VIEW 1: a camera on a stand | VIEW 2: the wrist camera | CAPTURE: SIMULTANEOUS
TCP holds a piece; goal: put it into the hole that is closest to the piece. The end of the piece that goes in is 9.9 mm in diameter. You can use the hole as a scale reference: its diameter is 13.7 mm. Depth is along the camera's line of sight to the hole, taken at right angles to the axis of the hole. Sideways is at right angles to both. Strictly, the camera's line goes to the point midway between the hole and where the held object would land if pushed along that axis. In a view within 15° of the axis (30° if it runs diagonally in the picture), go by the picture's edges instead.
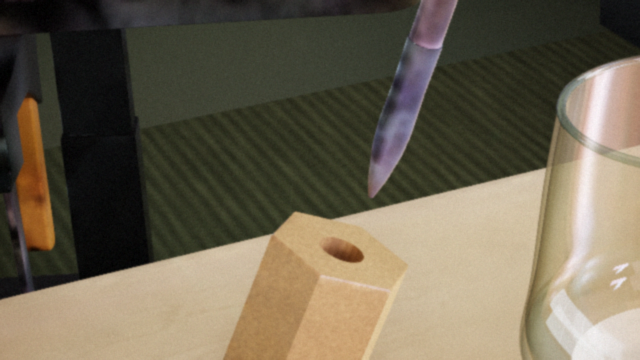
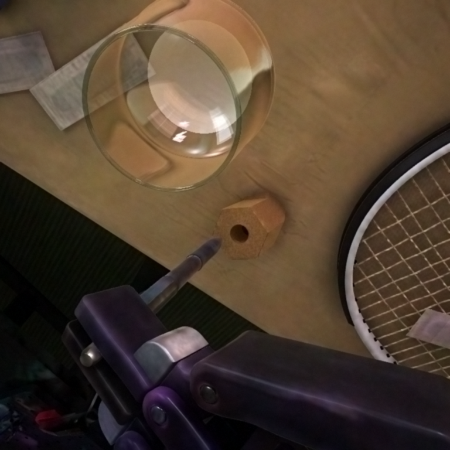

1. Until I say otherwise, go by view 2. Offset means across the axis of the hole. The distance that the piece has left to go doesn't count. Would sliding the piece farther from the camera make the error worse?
Yes
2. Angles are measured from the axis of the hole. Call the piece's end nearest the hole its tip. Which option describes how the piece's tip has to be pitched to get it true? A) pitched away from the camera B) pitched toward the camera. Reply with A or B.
B
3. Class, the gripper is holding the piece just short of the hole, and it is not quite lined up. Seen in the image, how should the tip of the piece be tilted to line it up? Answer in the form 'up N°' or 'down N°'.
down 5°
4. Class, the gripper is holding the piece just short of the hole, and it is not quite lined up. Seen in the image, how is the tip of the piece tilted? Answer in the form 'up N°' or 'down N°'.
up 5°
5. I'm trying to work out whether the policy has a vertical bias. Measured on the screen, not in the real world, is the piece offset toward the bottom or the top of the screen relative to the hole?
Top
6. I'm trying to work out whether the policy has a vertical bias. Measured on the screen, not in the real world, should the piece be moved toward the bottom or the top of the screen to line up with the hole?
Bottom
